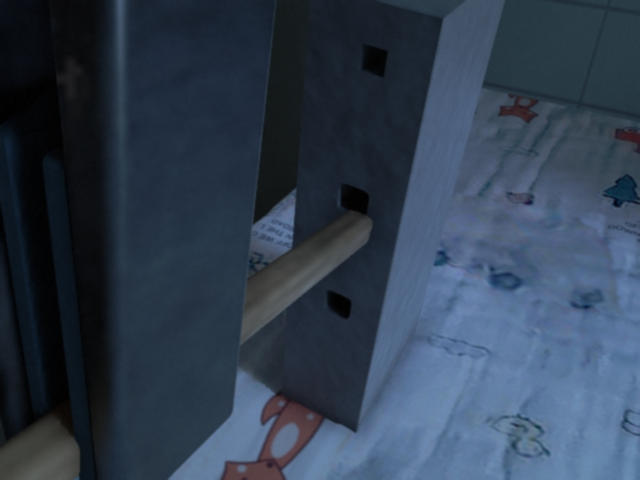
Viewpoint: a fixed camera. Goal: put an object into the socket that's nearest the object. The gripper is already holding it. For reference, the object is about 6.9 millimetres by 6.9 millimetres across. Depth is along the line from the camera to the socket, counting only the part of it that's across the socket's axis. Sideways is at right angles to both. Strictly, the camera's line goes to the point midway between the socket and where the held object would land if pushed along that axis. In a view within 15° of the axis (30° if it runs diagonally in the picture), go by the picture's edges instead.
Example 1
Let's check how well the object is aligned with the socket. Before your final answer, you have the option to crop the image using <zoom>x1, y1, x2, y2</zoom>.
<zoom>280, 130, 470, 320</zoom>
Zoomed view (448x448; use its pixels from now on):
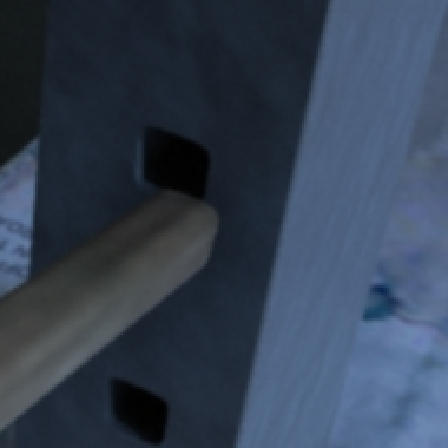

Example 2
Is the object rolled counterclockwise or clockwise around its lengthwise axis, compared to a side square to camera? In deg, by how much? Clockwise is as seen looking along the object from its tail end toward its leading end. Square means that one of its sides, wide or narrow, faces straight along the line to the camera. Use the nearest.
counterclockwise, 33°

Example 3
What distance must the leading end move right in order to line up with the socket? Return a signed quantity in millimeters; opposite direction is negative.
-5.0

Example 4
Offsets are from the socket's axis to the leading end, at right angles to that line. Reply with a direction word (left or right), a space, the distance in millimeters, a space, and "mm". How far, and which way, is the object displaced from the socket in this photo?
right 5.0 mm

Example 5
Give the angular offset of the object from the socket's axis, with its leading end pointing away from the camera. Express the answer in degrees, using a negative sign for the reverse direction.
+11

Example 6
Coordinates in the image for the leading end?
[190, 221]

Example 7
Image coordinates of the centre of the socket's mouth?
[171, 167]

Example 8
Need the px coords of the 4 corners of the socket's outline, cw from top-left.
[140, 121], [212, 148], [201, 212], [132, 185]

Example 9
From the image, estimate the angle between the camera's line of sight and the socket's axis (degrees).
41°

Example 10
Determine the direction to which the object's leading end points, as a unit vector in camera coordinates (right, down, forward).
[0.47, -0.33, 0.82]

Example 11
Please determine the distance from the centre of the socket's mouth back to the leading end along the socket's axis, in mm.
4.6 mm

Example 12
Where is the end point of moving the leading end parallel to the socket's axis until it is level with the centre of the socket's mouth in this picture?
[210, 198]

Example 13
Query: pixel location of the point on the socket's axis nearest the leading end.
[150, 189]

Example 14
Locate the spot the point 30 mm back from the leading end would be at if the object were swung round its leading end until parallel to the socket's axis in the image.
[35, 404]
